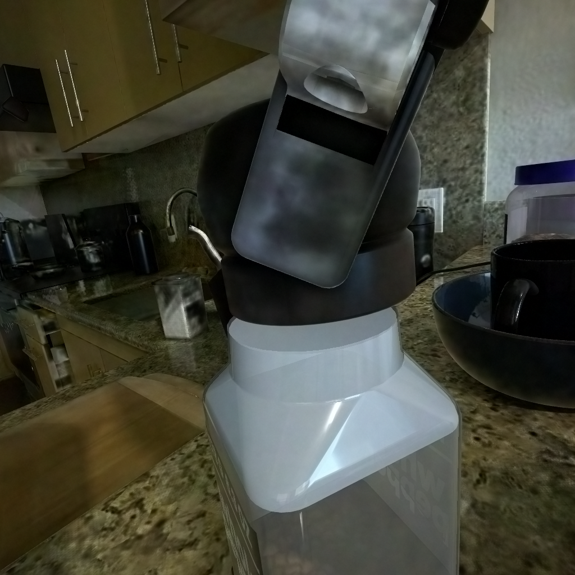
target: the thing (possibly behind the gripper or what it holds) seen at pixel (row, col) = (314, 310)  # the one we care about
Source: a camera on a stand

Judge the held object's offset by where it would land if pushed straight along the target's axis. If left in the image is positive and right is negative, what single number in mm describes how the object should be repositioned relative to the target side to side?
+3 mm
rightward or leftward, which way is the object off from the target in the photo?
rightward
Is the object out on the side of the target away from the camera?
Yes
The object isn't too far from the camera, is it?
Yes, it is.
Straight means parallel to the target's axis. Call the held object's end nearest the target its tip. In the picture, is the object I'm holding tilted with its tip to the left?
No
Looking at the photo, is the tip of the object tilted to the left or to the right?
To the right.
